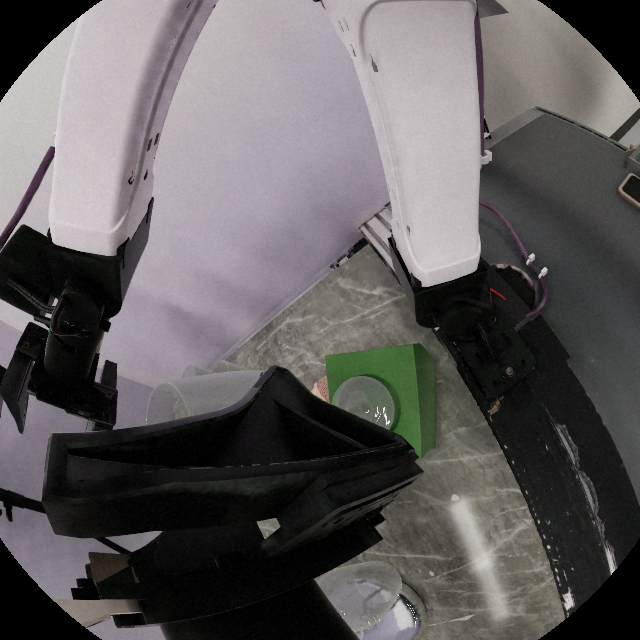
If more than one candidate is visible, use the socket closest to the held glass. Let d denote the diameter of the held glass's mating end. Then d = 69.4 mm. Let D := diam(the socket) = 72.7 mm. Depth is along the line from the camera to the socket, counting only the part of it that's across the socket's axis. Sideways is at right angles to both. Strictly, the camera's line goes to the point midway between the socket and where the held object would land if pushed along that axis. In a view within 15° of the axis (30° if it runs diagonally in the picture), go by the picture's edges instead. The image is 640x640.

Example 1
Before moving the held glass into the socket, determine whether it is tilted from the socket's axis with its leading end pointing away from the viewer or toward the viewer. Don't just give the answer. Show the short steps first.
If it were straight, the held glass would be seen about 31° from end-on
It's seen about 26° from end-on
Its rear end leans 31 - 26 = 5° toward the viewer, so its leading end points away from the viewer
Final answer: away
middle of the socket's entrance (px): (368, 408)
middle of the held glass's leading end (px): (362, 409)
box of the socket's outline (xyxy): [339, 374, 400, 440]
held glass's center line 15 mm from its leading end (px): (355, 411)
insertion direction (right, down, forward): [0.60, 0.08, 0.80]
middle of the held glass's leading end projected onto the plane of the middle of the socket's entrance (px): (367, 407)
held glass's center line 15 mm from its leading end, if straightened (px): (355, 413)
